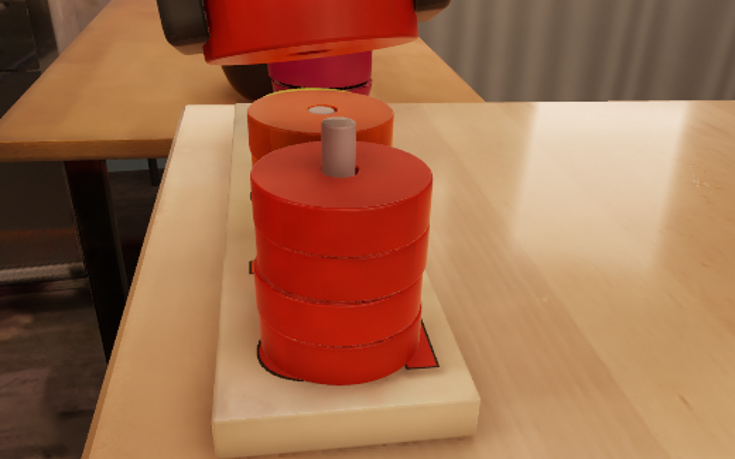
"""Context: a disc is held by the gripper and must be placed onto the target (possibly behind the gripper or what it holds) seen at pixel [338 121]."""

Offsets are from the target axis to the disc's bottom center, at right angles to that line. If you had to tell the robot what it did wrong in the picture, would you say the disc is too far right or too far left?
I'd say it's too far left.
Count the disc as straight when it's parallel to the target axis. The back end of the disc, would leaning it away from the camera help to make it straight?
No
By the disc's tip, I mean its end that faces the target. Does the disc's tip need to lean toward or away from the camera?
It needs to lean away from the camera.
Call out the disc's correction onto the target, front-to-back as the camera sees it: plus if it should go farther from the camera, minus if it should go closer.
+7.4 mm
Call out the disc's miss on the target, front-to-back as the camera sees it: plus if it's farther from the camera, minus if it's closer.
-7.4 mm
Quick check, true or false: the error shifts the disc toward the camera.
True
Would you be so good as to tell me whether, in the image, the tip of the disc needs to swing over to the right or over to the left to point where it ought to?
It needs to swing 8° over to the left.
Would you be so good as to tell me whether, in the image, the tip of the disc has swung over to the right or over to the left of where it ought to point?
It has swung 8° over to the right.
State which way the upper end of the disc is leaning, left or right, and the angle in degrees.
Left, 8 degrees
